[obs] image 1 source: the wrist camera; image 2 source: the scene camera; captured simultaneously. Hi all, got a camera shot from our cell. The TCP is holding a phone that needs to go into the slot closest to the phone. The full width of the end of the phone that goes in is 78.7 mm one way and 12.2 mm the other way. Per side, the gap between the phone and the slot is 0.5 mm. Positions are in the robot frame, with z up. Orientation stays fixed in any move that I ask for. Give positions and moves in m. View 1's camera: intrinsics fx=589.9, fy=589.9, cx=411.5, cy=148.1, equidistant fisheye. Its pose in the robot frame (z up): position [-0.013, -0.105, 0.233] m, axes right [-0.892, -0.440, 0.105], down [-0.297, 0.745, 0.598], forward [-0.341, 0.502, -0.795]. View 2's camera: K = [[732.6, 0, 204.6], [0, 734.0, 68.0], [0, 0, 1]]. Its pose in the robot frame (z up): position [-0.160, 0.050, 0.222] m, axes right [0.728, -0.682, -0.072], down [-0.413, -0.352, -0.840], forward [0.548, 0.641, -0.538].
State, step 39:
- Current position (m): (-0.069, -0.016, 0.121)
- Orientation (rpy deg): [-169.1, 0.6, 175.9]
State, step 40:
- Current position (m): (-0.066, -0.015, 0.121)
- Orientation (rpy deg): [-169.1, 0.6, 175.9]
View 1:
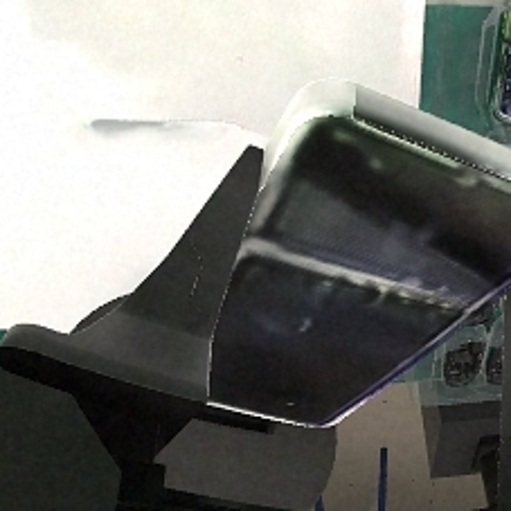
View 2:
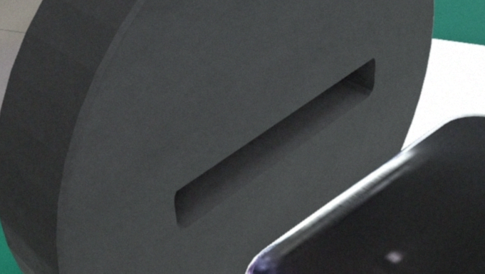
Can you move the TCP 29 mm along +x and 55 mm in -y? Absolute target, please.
(-0.037, -0.070, 0.121)
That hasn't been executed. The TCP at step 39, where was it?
(-0.069, -0.016, 0.121)
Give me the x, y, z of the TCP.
(-0.066, -0.015, 0.121)
